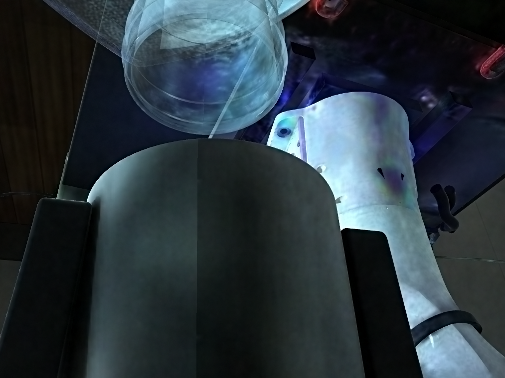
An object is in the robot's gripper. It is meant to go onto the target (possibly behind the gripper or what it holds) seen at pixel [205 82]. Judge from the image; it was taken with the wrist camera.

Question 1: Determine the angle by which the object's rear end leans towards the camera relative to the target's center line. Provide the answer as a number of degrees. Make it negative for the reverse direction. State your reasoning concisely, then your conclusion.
If it were straight, the object would be seen about 56° from end-on
It's seen about 55° from end-on
Its rear end leans 56 - 55 = 1° towards the camera, so its leading end points away from the camera
So: 1
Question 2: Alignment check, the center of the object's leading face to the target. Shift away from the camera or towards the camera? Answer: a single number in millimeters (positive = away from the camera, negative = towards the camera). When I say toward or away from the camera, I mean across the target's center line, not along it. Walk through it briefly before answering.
Leading end at (213, 220), target at (205, 82)
Gap along the axis ≈ 35.7 mm
Pushed straight on, it lands at (214, 84)
Its miss has a component of 2.1 px away from the camera
Scale that way ≈ 3.55 px/mm
Offset = 2.1 / 3.55 = 0.6 mm
So: -0.6
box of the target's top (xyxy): [124, 12, 284, 136]
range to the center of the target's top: 11.3 cm
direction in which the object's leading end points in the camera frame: [-0.05, -0.79, 0.62]
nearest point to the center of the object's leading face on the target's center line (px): (201, 217)
